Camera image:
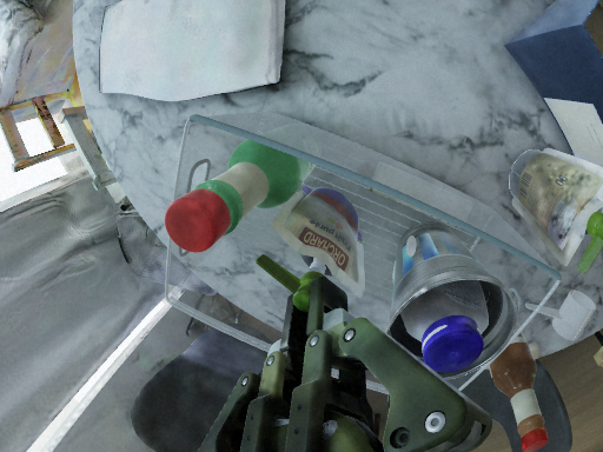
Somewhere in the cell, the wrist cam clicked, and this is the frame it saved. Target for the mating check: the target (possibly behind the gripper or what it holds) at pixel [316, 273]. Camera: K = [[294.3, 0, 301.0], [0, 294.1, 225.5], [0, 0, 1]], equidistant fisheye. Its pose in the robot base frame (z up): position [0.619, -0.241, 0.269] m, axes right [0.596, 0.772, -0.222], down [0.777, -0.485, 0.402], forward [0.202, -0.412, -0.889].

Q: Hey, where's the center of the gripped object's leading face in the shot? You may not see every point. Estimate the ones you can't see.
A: (316, 283)
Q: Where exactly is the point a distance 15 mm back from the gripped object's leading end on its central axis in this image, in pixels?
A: (307, 296)
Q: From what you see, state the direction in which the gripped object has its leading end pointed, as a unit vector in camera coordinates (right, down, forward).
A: [0.33, -0.29, 0.90]
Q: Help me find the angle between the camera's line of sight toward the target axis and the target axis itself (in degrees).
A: 35 degrees
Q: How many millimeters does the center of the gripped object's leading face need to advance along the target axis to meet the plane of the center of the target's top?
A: 14.3 mm
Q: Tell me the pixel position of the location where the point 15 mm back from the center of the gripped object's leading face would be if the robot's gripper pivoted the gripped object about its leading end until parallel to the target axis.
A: (311, 299)
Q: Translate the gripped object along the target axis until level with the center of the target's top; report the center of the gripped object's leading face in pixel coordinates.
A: (320, 270)
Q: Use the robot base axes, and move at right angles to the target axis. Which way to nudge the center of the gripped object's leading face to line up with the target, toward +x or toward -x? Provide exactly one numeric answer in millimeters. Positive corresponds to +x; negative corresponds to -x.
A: 0.6
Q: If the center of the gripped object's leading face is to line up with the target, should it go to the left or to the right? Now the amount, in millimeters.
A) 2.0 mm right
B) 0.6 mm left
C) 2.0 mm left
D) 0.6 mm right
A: C
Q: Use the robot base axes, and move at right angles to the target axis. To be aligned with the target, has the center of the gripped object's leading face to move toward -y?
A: yes
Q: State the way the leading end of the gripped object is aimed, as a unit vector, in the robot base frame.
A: [0.15, 0.03, -0.99]
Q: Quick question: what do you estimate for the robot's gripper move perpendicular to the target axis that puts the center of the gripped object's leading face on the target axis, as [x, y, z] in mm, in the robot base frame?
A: [0.6, -3.9, 0.0]
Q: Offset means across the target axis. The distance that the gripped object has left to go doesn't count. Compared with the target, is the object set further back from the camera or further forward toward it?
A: Further forward
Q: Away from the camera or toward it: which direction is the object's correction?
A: Away from the camera.
